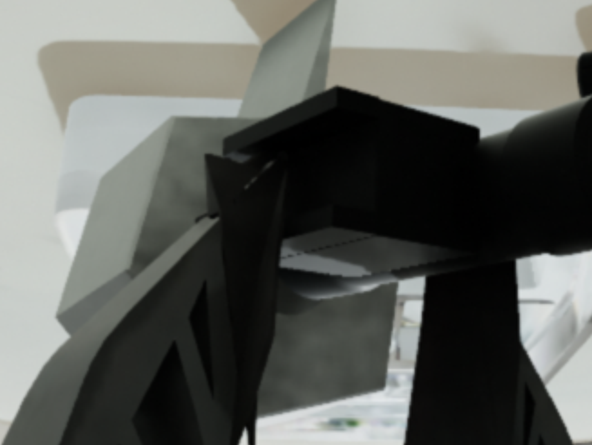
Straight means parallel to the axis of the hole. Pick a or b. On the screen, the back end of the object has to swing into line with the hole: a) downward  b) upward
b
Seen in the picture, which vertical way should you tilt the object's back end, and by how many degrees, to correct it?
Up, 8°
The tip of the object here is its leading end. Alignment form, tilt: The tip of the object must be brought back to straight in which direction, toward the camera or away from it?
The tip must be brought back 9° toward the camera.
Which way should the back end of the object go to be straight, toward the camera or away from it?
Away from the camera, by 9°.
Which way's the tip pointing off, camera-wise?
Away from the camera.
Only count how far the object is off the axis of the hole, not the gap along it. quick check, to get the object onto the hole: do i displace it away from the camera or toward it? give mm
away from the camera, 2.8 mm
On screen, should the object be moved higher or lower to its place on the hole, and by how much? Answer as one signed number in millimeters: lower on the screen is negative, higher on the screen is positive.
+0.8 mm
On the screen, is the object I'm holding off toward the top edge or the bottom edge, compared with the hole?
bottom
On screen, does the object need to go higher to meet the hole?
Yes
